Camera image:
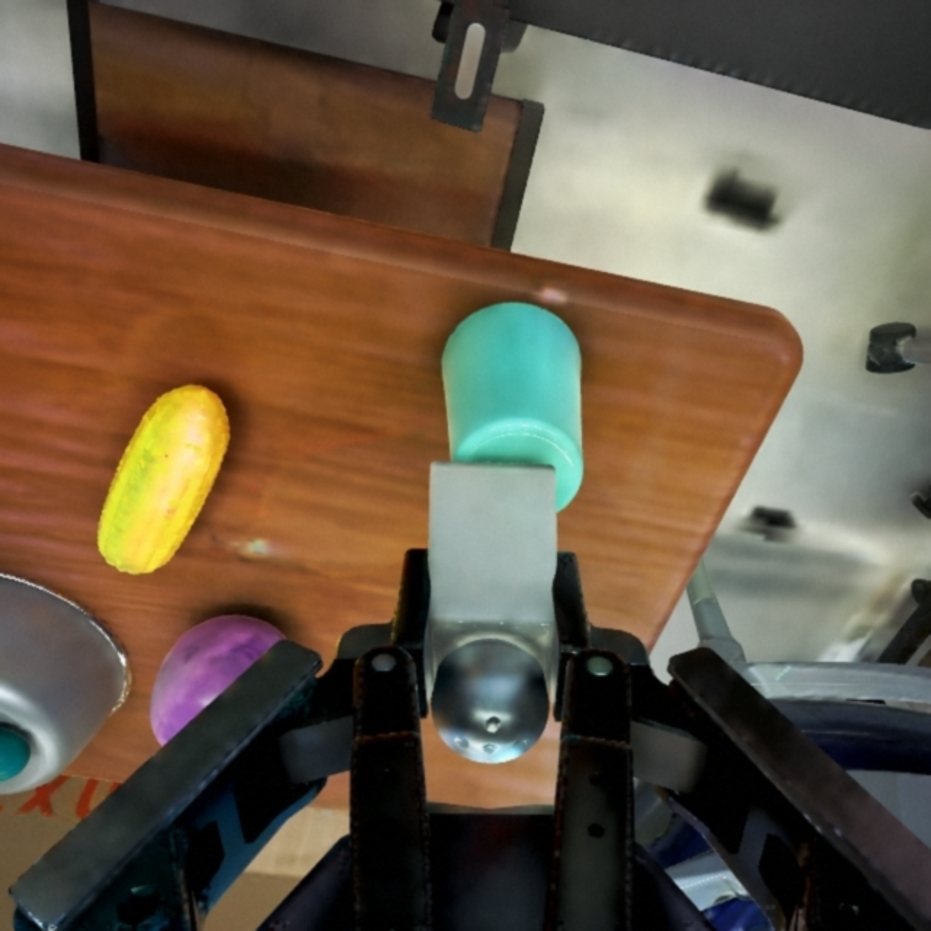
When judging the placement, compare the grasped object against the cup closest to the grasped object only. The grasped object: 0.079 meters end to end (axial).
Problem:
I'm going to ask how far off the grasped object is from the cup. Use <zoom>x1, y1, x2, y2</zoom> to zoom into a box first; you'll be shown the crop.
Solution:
<zoom>230, 300, 730, 800</zoom>
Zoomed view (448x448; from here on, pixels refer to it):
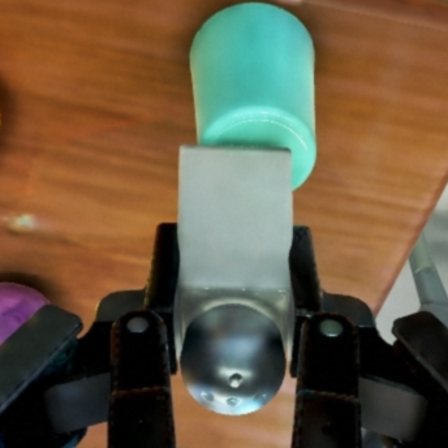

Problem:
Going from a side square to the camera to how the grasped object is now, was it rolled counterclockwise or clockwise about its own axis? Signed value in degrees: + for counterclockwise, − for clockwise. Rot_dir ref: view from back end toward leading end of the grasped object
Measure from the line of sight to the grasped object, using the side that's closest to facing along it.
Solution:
-2

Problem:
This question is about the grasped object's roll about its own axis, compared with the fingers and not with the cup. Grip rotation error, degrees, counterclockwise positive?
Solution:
-2°

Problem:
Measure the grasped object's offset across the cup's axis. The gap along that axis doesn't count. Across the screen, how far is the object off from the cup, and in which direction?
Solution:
8 mm to the left

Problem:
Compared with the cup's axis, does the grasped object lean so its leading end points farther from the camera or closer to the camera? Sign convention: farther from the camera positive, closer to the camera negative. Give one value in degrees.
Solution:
1

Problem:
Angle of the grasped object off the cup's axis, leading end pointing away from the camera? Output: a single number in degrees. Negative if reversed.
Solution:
1

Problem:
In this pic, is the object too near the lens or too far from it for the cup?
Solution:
Too far

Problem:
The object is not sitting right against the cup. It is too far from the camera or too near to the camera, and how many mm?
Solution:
Too far from the camera, by 8 mm.

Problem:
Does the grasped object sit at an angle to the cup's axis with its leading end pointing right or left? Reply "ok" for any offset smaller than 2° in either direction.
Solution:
ok

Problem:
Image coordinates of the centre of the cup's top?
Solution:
(257, 158)

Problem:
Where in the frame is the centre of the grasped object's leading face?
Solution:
(233, 188)

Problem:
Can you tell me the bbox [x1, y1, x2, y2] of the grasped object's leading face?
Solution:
[179, 142, 291, 230]

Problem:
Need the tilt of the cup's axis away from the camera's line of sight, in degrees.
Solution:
37

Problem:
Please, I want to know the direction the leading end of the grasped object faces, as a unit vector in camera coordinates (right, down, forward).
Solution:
[0.03, -0.57, 0.82]

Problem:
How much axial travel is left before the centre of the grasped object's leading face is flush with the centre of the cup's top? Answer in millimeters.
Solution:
5 mm

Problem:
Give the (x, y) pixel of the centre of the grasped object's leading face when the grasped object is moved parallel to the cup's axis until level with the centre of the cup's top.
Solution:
(233, 178)

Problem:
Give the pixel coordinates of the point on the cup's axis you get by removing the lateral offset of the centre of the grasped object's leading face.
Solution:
(257, 168)
